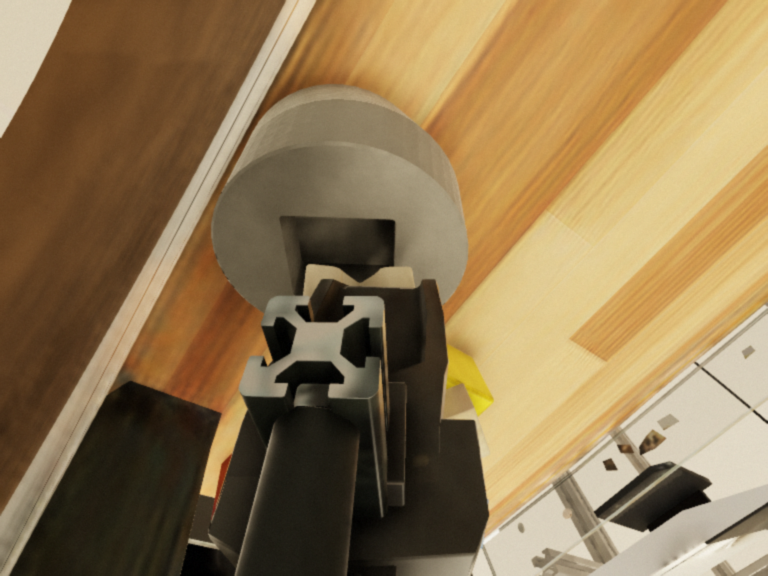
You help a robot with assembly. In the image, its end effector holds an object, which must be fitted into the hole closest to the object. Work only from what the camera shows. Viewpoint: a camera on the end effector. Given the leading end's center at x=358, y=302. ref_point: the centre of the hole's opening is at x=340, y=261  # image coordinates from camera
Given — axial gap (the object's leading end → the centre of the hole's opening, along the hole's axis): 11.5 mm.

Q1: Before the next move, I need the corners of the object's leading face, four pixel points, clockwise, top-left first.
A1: x=306, y=263, x=413, y=265, x=401, y=336, x=309, y=335
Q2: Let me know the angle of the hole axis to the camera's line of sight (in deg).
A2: 42
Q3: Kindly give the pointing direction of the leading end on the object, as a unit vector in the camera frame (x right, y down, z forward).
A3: [-0.06, -0.67, 0.74]
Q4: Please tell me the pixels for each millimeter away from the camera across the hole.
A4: 2.8
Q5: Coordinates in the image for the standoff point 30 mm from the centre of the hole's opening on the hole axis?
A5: x=327, y=354
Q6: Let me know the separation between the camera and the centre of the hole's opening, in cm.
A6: 11.4 cm
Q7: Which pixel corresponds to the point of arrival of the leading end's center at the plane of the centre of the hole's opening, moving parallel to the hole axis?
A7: x=361, y=271
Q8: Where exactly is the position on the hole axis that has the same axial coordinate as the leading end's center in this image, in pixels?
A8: x=336, y=292
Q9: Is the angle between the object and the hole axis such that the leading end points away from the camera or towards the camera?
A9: away
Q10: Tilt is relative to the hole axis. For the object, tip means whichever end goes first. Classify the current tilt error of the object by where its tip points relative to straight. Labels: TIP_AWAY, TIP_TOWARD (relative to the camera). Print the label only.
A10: TIP_AWAY
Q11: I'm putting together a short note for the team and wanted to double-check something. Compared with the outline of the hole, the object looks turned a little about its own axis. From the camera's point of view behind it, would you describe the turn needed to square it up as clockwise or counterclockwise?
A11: Counterclockwise
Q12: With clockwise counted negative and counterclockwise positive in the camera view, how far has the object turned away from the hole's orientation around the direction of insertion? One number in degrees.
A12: -3°
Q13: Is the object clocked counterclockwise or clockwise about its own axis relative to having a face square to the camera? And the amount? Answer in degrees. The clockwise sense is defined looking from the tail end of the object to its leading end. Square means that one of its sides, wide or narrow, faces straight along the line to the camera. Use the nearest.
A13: 4 deg clockwise
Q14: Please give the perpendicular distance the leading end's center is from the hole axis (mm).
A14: 6.2
